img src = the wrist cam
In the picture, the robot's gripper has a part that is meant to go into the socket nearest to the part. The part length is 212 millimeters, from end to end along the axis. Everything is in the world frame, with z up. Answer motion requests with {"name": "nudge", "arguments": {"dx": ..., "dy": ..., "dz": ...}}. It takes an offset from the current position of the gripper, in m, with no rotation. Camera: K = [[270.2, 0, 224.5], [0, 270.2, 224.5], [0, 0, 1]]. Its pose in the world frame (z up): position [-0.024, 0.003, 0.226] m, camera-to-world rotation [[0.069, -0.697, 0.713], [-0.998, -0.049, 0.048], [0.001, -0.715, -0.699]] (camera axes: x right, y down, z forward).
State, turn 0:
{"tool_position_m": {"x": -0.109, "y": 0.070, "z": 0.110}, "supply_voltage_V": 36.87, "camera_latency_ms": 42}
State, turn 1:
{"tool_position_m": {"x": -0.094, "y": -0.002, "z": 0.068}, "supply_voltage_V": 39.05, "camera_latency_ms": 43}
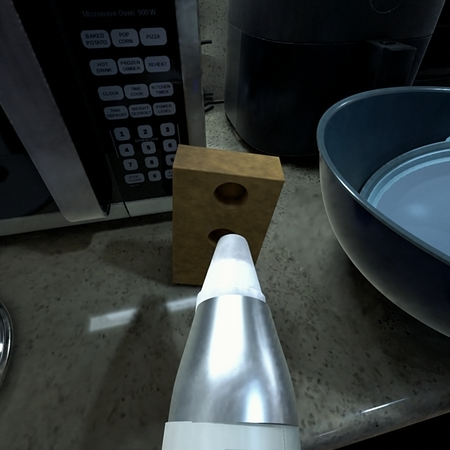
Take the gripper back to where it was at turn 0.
{"name": "nudge", "arguments": {"dx": -0.015, "dy": 0.072, "dz": 0.042}}
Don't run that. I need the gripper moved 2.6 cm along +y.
{"name": "nudge", "arguments": {"dx": 0.000, "dy": 0.026, "dz": 0.000}}
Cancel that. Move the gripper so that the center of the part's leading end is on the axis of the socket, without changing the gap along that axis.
{"name": "nudge", "arguments": {"dx": 0.000, "dy": 0.001, "dz": 0.011}}
